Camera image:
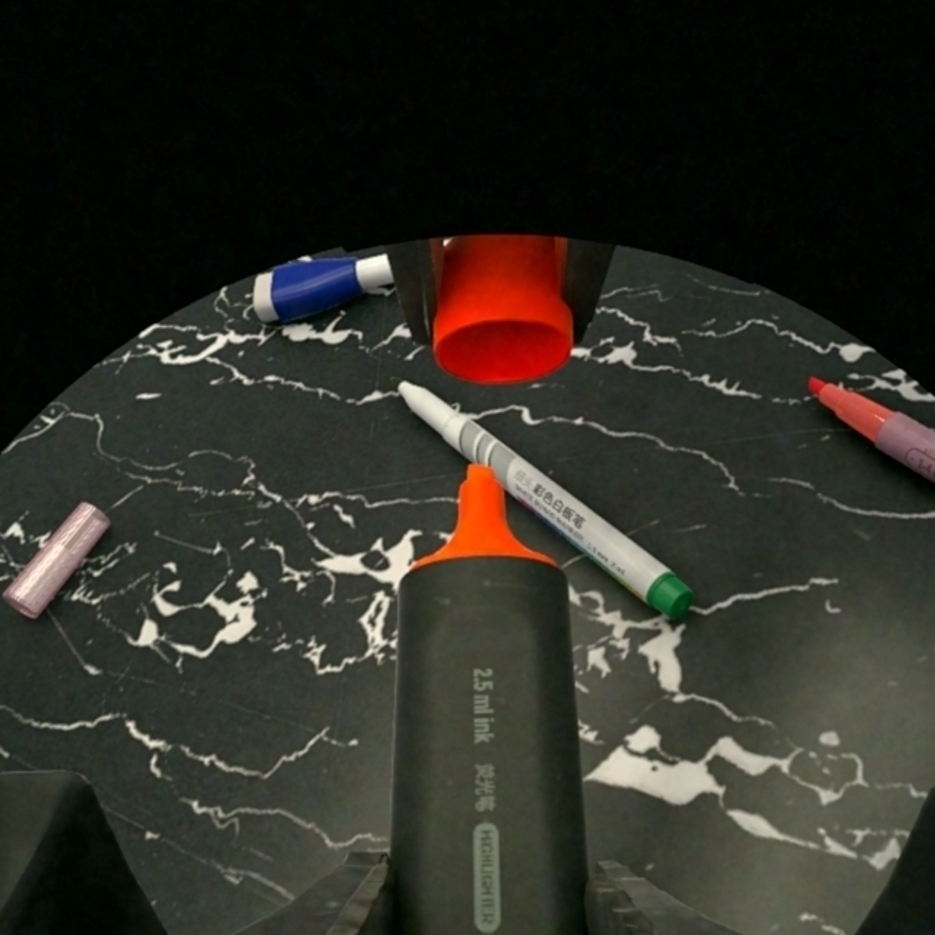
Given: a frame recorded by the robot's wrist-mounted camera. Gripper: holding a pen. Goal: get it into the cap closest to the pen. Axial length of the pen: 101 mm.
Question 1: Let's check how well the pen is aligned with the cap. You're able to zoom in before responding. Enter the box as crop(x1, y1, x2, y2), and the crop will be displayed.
crop(270, 240, 670, 640)
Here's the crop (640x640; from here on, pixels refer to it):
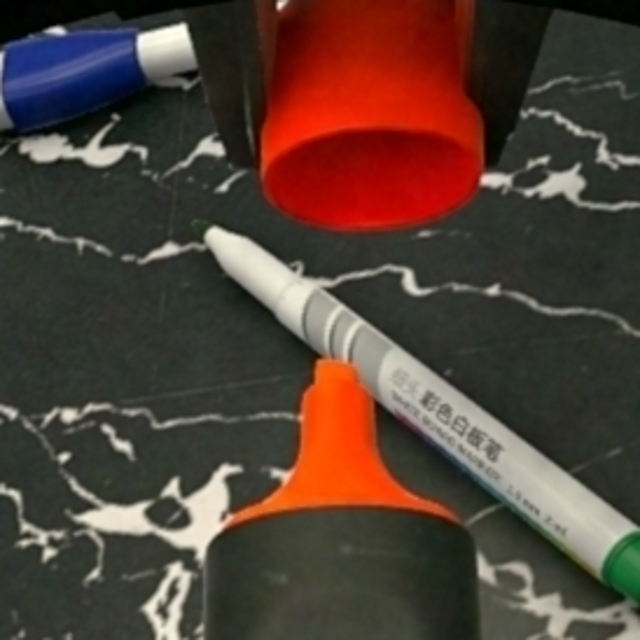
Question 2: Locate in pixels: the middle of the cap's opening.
(372, 179)
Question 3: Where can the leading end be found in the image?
(336, 359)
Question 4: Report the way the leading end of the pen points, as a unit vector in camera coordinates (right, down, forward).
[0.00, -0.73, 0.68]
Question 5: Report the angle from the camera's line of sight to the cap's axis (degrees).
42°
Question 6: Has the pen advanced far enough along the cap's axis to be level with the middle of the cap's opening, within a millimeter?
no
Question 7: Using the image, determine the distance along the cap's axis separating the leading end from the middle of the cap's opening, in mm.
27.4 mm
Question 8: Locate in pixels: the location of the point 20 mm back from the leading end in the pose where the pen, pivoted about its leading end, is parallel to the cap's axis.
(336, 501)
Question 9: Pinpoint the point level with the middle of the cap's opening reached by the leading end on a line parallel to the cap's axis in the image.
(337, 193)
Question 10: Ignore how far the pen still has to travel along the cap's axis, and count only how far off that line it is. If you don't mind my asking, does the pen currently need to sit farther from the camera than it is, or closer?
closer
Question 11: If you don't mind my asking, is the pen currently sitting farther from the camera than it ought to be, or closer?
farther
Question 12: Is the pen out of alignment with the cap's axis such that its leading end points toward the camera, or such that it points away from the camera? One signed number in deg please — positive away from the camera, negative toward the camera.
1
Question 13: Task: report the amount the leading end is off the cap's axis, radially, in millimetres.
4.9 mm
